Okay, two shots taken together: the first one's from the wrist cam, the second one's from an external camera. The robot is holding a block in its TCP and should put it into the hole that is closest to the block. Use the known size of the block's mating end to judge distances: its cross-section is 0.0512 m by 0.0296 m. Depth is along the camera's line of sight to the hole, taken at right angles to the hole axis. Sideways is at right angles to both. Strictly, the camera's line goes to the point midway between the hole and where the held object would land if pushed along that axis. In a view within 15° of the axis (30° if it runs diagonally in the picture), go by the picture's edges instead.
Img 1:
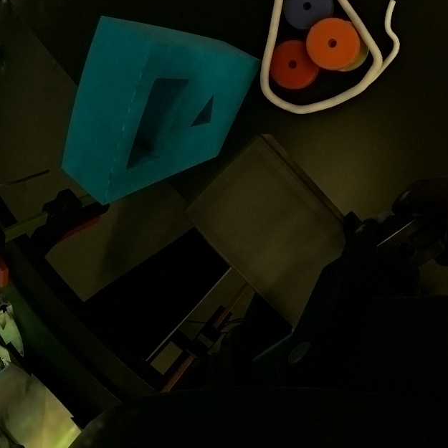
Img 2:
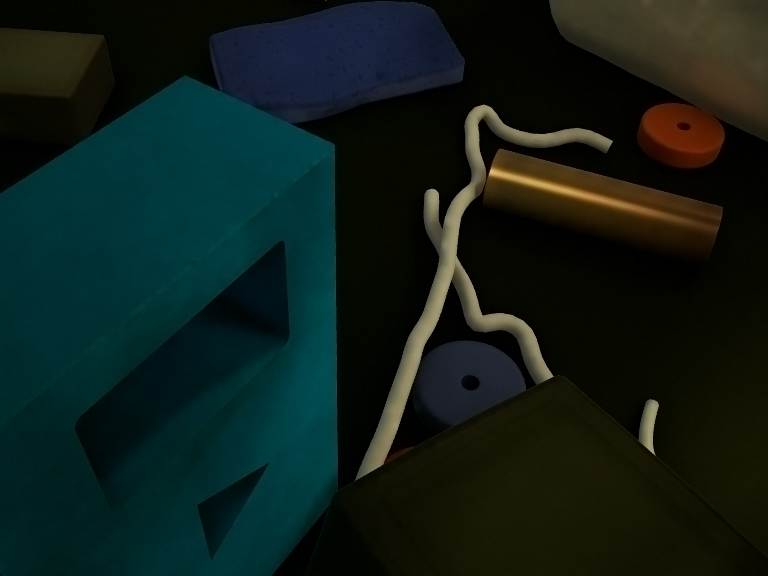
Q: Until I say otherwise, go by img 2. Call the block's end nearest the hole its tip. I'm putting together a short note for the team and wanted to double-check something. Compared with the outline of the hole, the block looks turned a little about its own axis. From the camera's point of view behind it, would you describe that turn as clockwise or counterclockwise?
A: Clockwise

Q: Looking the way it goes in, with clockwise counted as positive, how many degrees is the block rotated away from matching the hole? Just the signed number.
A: +13

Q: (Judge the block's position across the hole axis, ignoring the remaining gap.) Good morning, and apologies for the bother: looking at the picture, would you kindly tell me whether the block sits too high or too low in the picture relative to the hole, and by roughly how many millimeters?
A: Too high, by 5.7 mm

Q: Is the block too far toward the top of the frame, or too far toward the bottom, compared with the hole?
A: Too far toward the top

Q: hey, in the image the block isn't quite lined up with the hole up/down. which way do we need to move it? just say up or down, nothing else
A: down

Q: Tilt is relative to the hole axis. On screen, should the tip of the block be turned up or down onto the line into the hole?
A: down

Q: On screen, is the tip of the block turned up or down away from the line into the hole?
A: up

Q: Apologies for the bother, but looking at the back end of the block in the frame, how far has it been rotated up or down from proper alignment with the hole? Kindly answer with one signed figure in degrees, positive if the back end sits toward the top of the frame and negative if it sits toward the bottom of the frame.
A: -16°

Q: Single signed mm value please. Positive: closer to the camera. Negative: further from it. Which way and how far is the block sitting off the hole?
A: 4.6

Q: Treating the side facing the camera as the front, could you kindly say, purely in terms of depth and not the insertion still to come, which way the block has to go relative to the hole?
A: Toward the back

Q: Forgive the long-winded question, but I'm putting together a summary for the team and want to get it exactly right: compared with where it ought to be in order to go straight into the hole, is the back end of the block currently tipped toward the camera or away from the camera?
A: Toward

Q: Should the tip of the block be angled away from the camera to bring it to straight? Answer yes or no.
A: no

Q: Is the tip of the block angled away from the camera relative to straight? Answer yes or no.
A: yes
